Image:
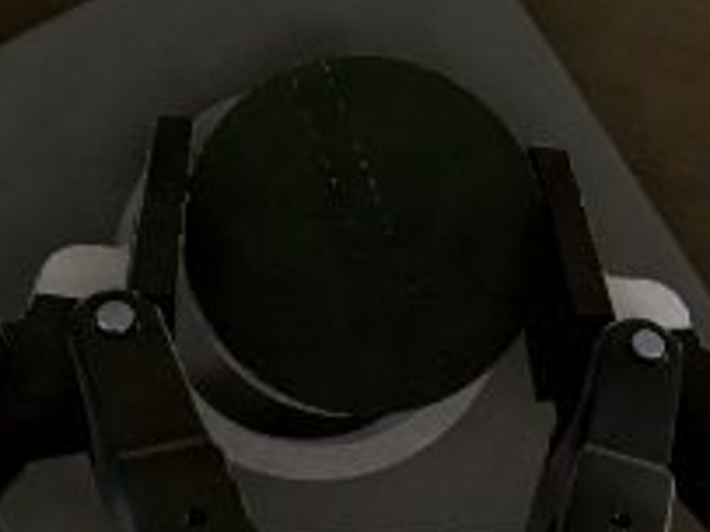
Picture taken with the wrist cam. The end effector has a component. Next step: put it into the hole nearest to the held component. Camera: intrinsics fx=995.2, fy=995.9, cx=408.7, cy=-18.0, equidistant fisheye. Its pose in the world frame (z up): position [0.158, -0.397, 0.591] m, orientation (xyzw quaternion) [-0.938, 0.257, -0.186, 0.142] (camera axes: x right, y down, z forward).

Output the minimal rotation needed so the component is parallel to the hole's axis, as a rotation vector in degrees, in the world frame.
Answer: [5, 3, 0]
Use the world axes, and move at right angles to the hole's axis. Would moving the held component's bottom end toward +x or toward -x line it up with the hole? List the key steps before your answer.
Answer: Move to the right ≈ -4.2 mm, along [0.83, -0.56, 0.00]
Move toward the bottom of the picture ≈ 4.2 mm, along [-0.56, -0.83, 0.00]
x: -4.2 × 0.83 + 4.2 × -0.56 = -5.8 mm
Answer: -x
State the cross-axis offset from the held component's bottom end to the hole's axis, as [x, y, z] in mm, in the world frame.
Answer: [-5.8, -1.2, 0.0]
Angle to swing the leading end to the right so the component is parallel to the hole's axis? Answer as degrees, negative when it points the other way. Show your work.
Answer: Leading end at (349, 252)
20 mm back along its center line: (367, 231)
If it were straight, that would be at (379, 238)
The difference has a component of 11.5 px to the left
At about 6.52 px/mm, that's 11.5 / 6.52 = 1.8 mm
Its rear end leans asin(1.8 / 20) = 5° that way, so its leading end points to the right
Answer: -5
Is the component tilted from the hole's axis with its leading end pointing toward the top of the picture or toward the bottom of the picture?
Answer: Down
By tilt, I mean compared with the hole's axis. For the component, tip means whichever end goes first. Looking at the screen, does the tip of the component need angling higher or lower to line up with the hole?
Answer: Higher
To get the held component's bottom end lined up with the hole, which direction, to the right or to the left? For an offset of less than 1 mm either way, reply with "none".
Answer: Left
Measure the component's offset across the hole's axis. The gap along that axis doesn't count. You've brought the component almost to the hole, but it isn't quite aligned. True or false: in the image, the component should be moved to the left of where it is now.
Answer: True
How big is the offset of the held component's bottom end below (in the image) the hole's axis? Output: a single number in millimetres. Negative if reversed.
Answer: -4.2
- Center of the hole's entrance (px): (318, 278)
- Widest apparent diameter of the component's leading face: 327 px
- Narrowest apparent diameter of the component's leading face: 315 px
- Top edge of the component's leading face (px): (351, 96)
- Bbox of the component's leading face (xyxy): [185, 97, 508, 416]
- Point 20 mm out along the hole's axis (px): (343, 268)
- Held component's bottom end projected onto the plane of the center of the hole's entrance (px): (342, 255)
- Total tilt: 6 degrees
